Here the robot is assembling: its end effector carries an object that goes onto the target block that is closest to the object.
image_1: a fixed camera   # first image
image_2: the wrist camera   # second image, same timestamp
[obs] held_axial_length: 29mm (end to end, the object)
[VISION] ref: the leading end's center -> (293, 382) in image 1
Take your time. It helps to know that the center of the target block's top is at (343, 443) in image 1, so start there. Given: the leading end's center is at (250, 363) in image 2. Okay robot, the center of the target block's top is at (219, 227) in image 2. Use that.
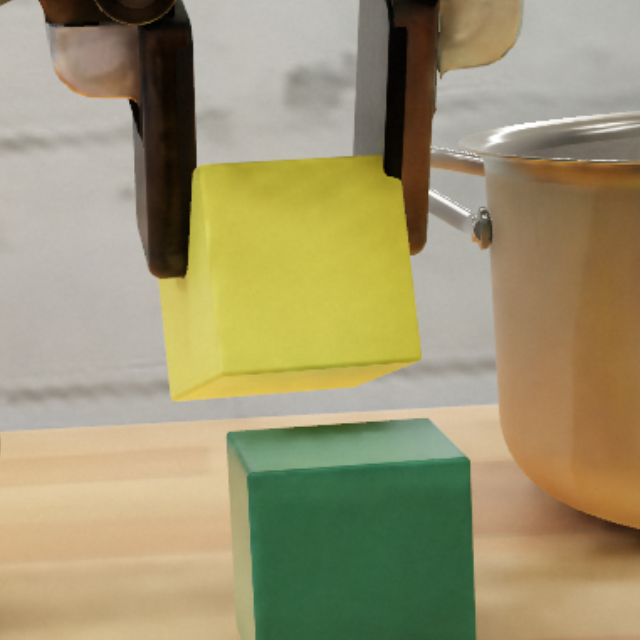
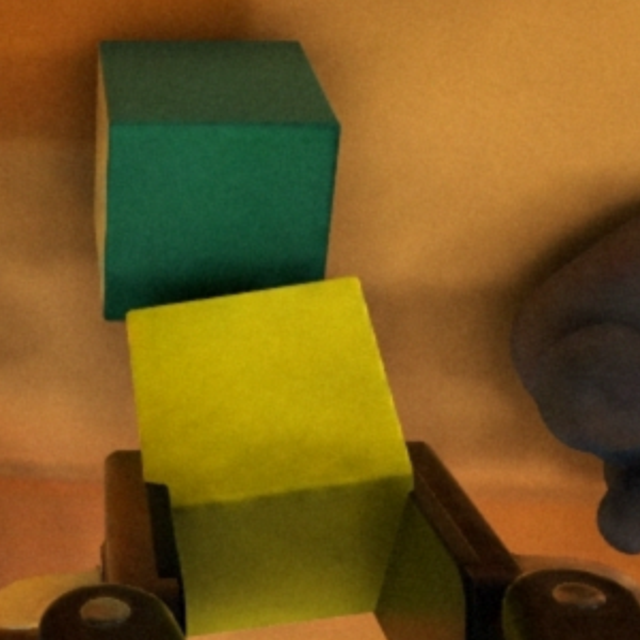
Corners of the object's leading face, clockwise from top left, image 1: (170, 402), (222, 376), (424, 360), (357, 387)
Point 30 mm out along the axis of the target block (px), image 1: (333, 222)
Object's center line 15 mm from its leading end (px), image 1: (281, 278)
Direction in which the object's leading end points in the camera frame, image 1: [0.10, 0.99, -0.10]
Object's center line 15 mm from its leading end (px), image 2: (268, 459)
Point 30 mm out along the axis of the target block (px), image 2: (253, 361)
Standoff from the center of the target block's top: 5.8 mm
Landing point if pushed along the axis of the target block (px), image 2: (243, 338)
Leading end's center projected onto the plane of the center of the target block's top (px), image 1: (295, 422)
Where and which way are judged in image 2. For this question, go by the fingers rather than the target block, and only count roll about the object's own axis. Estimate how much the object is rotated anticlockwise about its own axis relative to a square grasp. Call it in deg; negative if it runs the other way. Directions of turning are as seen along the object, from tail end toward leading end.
10
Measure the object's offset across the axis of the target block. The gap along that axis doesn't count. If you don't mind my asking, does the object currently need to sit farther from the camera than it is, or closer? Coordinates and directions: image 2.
closer
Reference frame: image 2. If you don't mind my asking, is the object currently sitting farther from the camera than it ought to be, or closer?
farther
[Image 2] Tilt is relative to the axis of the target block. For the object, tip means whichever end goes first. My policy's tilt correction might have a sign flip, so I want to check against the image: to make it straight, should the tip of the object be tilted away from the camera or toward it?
The tip should be tilted away from the camera.
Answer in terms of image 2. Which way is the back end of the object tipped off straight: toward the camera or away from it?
The back end is tipped away from the camera.
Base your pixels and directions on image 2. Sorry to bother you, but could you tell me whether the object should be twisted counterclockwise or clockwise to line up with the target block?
Clockwise
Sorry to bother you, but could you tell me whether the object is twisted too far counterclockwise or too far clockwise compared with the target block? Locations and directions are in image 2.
Counterclockwise
